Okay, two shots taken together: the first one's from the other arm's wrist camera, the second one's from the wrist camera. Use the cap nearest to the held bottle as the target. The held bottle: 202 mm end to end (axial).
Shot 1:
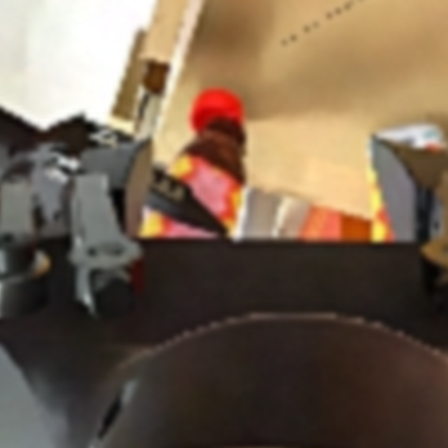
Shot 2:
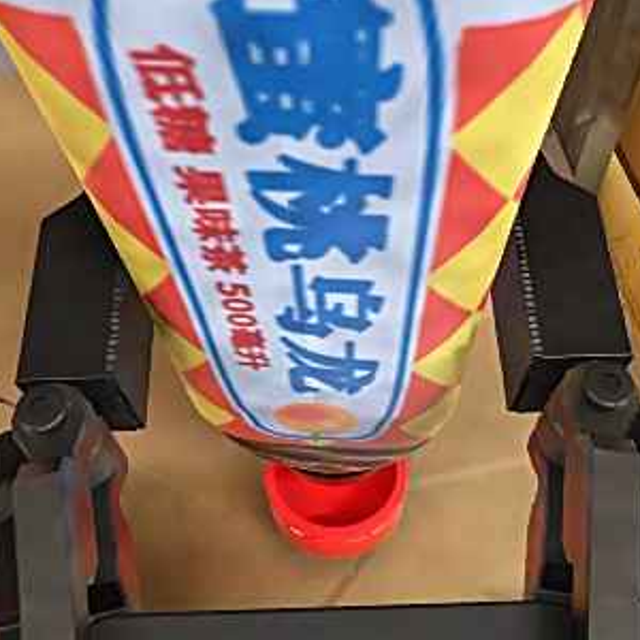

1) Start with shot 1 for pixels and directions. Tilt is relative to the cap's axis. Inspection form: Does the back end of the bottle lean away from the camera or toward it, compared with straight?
The back end leans 3.0° toward the camera.
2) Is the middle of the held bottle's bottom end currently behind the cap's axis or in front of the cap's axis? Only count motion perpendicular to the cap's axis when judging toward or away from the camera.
Behind
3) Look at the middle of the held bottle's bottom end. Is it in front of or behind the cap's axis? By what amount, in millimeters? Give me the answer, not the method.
Behind, 2.4 mm
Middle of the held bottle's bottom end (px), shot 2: (335, 426)
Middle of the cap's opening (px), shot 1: (215, 122)
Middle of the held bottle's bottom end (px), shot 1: (224, 134)
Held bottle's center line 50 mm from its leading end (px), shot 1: (205, 180)
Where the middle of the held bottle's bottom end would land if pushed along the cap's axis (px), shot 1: (226, 126)
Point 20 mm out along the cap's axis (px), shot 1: (212, 141)
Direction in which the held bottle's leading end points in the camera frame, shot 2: [0.03, 0.47, 0.88]
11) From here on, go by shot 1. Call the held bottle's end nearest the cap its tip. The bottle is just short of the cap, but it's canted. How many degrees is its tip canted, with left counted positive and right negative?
-9.9°
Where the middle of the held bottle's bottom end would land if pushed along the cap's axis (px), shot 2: (335, 441)
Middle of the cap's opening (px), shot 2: (335, 468)
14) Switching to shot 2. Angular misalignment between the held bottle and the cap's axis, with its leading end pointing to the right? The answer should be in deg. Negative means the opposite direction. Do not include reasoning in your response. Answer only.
0.6
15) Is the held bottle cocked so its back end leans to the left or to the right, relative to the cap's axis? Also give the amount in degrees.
Left, 0.6°
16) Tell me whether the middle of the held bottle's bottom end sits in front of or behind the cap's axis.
Behind
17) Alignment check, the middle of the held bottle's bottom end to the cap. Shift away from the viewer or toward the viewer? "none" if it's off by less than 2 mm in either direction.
Toward
